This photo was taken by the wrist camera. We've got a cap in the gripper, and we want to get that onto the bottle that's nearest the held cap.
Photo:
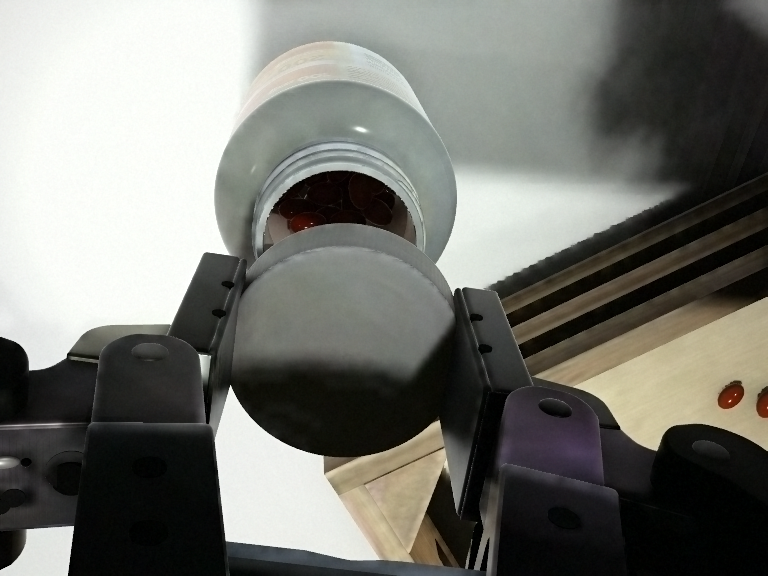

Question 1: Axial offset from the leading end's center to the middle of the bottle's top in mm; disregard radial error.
28 mm
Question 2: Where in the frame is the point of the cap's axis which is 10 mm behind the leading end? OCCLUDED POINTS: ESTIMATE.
(343, 356)
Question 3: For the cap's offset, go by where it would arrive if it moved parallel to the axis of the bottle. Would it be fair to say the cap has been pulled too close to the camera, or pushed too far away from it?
pushed
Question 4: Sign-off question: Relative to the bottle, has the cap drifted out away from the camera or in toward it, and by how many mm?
Out away from the camera, 5 mm
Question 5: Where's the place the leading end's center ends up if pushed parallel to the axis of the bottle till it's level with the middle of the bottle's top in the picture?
(340, 269)
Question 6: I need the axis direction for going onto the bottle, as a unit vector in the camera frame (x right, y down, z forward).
[-0.08, -0.40, 0.91]
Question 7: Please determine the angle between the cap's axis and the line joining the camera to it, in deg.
26
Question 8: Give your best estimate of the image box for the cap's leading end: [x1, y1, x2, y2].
[231, 222, 458, 426]
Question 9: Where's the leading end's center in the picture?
(345, 329)
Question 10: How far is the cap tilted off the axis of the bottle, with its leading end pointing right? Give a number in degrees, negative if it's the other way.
3
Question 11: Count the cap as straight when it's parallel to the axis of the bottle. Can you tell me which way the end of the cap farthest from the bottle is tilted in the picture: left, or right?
Left
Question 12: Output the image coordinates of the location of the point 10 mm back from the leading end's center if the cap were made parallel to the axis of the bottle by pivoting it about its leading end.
(347, 356)
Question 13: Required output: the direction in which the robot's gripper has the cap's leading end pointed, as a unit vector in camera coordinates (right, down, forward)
[-0.02, -0.40, 0.92]
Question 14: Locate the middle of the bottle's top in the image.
(340, 244)
